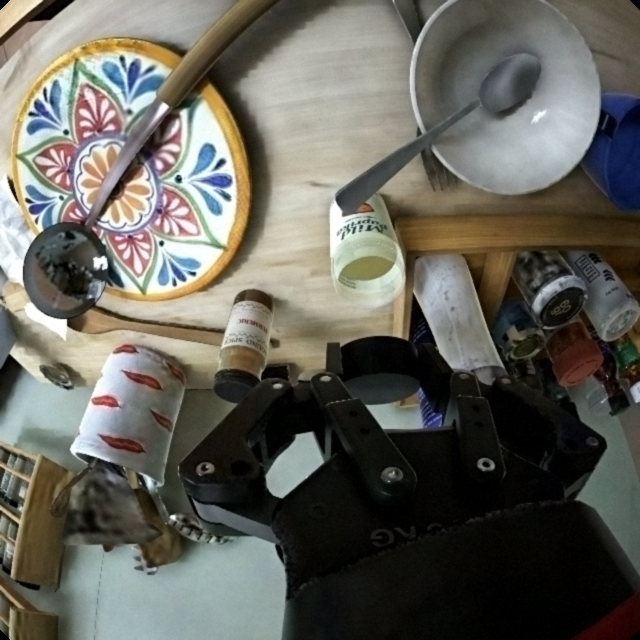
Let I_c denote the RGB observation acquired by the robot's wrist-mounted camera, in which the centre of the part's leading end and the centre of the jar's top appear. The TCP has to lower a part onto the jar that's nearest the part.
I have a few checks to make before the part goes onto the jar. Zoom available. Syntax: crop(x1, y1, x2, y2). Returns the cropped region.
crop(270, 170, 510, 410)
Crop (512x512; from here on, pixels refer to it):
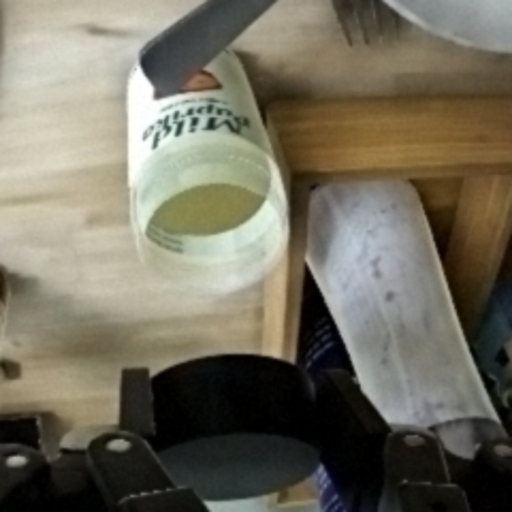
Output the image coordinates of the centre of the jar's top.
(213,241)
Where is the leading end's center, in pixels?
(225,400)
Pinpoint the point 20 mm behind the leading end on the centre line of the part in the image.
(230,468)
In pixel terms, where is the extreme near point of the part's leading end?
(218,354)
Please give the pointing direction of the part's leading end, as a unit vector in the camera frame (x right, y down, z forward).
[0.02, -0.82, 0.57]
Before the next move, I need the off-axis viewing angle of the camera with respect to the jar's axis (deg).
41°
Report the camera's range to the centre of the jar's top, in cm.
18.7 cm
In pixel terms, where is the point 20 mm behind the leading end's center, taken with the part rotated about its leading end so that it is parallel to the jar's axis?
(232,463)
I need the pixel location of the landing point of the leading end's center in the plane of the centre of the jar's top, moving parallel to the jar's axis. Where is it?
(213,302)
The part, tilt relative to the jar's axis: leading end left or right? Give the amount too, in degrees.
Right, 2°
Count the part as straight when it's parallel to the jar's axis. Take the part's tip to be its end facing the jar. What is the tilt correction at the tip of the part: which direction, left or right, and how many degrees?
Left, 2°
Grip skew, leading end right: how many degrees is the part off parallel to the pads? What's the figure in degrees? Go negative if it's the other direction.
0
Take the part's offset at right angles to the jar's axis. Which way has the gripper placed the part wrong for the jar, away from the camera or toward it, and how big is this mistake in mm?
Away from the camera, 24.8 mm.
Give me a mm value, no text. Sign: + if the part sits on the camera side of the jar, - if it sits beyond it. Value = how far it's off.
-24.8
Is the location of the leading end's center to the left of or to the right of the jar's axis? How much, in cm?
Left, 0.28 cm
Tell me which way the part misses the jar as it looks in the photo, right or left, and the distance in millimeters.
Left, 2.8 millimeters
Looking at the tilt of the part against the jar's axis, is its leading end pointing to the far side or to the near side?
Near side
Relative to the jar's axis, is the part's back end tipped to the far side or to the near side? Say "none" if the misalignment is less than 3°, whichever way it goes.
Far side
